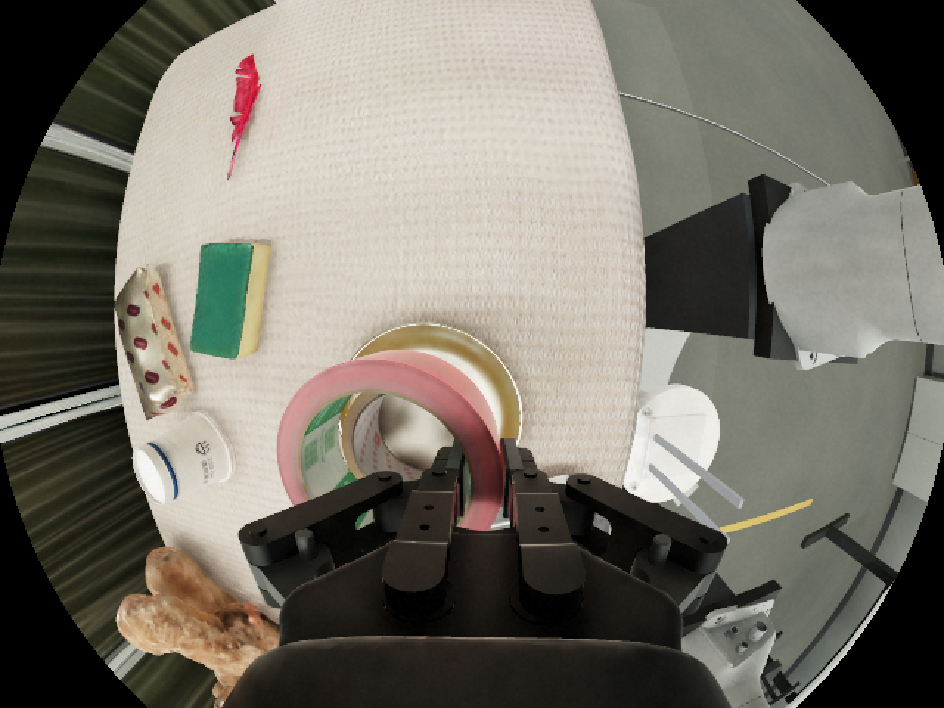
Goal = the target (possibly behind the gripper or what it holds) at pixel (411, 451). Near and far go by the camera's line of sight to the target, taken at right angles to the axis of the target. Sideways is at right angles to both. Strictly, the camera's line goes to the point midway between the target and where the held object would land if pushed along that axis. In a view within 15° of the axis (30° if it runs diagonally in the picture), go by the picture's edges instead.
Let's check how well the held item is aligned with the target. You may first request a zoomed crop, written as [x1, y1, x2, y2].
[240, 240, 610, 610]
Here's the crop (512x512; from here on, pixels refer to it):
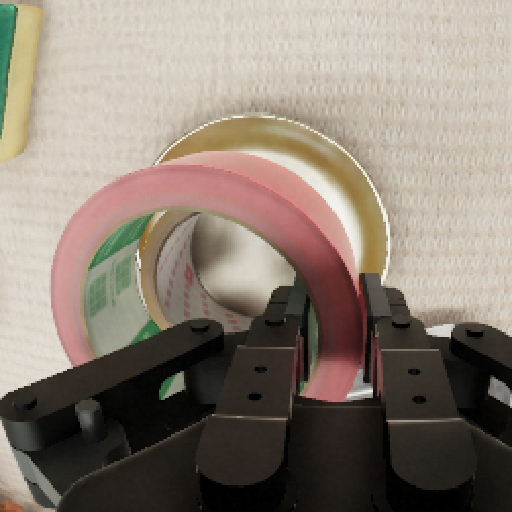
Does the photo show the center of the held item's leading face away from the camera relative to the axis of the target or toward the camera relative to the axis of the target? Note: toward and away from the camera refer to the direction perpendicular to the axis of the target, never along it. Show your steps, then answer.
Leading end at [225, 281], target at [236, 292]
Gap along the axis ≈ 19.3 mm
Pushed straight on, it lands at [235, 264]
Its miss has a component of 23.4 px toward the camera
Scale that way ≈ 2.07 px/mm
Offset = 23.4 / 2.07 = 11.3 mm
Final answer: toward
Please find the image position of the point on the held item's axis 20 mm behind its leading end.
[211, 301]
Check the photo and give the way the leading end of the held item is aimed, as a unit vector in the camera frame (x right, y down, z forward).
[0.03, -0.10, 0.99]
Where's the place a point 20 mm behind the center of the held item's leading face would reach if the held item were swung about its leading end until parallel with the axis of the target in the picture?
[211, 302]
